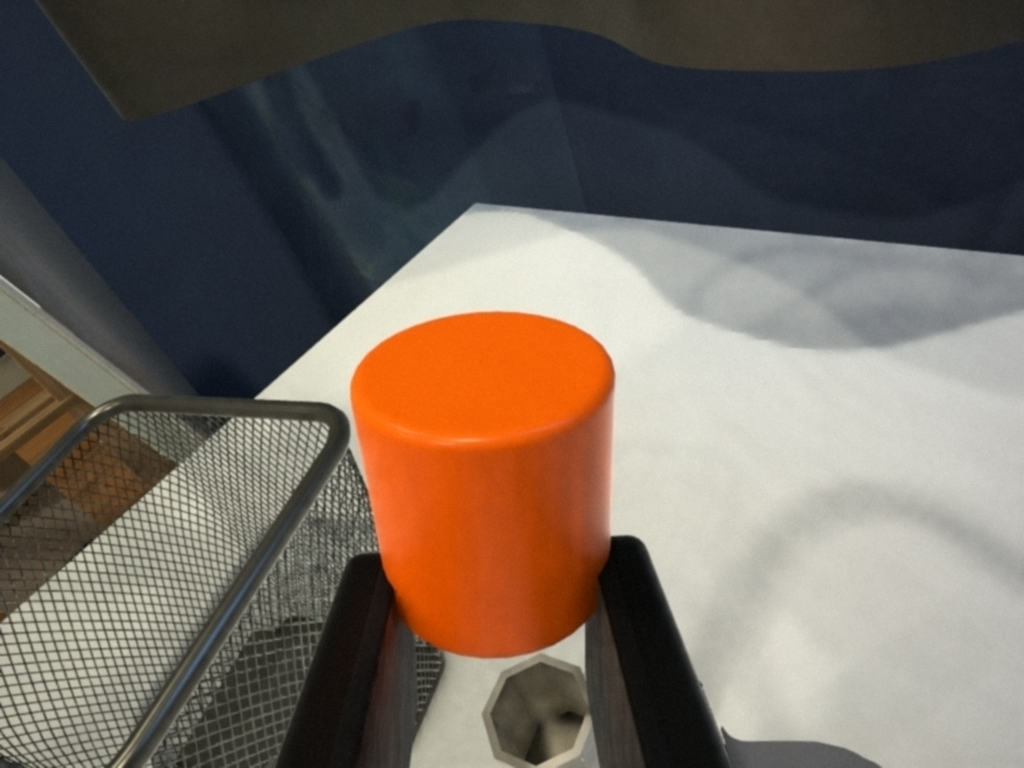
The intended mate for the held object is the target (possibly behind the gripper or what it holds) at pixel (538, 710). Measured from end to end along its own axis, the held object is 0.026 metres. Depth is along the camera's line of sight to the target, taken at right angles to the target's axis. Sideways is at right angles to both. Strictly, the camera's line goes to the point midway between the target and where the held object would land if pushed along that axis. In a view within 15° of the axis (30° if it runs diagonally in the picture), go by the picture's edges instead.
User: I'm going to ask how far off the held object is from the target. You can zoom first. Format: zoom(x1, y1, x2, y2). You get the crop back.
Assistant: zoom(210, 238, 740, 768)
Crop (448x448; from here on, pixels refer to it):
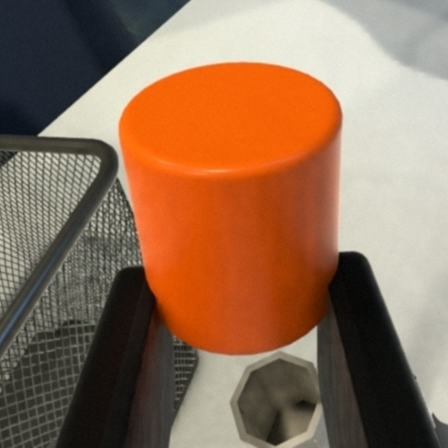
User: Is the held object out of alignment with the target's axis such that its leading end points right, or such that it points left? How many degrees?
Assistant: 18° left
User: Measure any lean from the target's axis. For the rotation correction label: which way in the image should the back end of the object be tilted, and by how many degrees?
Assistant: Left, 18°
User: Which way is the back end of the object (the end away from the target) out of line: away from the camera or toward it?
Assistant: Away from the camera
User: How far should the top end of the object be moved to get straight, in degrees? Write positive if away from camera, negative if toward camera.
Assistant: -3°
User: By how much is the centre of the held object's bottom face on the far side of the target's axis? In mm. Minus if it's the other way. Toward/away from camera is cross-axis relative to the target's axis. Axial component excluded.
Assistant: -8
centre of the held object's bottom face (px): (244, 281)
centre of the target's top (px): (277, 399)
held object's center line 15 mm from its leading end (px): (236, 190)
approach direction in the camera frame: [0.29, 0.71, 0.64]
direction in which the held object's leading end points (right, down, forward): [0.05, 0.86, 0.51]
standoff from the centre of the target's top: 47 mm
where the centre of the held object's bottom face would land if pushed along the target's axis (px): (322, 419)
